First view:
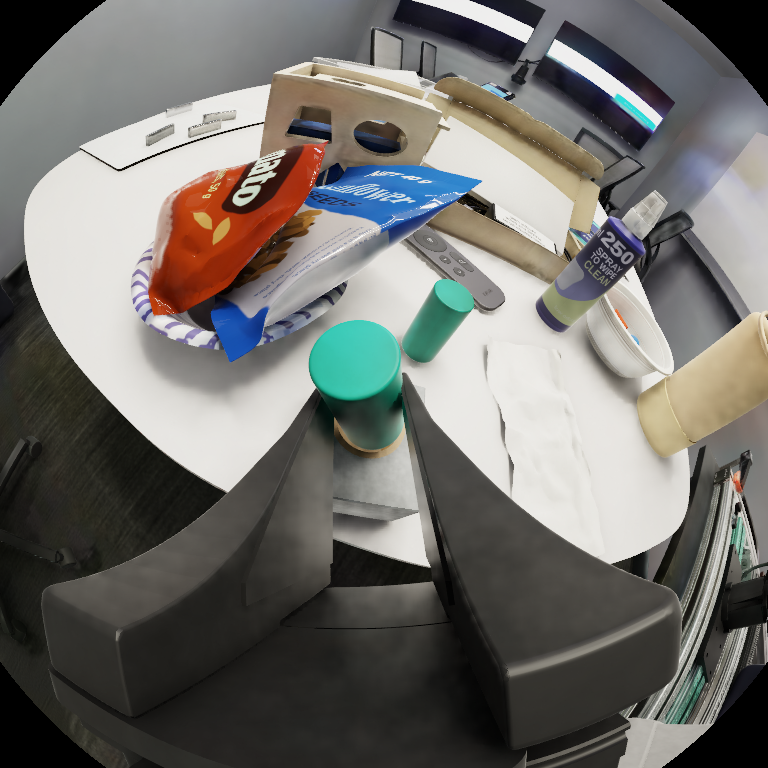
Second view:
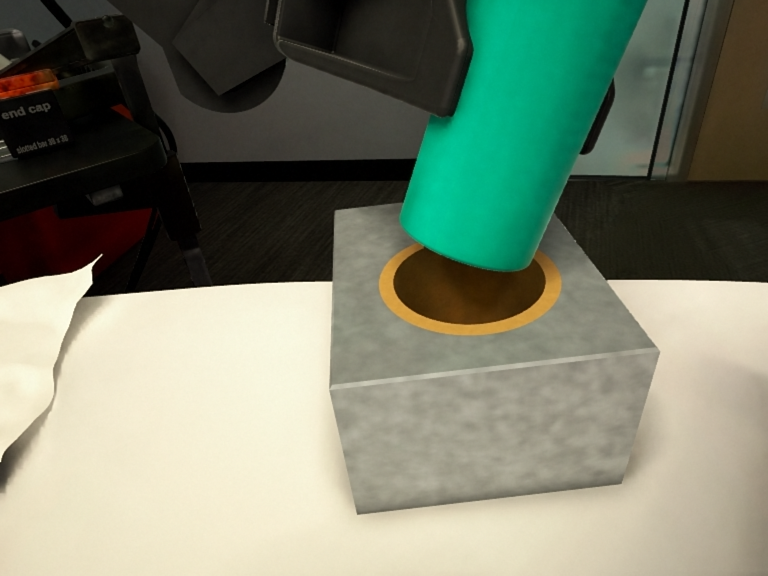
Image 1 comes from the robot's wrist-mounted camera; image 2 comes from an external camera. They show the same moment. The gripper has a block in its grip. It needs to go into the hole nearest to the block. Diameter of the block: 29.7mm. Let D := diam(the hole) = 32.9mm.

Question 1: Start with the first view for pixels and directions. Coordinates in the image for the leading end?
(373, 420)
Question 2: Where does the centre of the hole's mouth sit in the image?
(369, 421)
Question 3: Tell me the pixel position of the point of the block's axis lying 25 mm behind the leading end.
(366, 400)
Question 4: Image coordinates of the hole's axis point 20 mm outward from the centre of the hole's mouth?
(381, 403)
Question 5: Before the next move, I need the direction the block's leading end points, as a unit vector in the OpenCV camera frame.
[0.08, 0.43, 0.90]
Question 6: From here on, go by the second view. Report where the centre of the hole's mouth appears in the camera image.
(467, 276)
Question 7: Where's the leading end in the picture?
(463, 240)
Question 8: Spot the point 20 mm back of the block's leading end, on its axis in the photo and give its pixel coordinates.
(497, 149)
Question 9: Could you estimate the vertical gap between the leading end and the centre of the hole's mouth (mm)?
8
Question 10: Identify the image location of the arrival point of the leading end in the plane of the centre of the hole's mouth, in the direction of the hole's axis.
(463, 270)
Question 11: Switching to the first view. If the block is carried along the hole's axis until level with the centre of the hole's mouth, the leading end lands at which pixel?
(368, 426)
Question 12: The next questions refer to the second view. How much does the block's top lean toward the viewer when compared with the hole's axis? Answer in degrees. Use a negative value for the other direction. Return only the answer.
-12
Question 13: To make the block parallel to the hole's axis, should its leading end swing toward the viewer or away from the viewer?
away
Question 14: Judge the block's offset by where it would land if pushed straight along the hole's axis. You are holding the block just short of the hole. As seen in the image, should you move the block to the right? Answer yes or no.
Yes
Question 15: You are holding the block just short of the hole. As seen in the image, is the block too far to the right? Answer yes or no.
No
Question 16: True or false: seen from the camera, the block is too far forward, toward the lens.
False
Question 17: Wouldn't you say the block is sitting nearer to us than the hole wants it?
No
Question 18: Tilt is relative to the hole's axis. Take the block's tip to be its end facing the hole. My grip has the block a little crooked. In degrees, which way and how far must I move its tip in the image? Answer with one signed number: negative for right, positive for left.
-20°
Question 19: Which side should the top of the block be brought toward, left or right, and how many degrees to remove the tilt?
Left, 20°
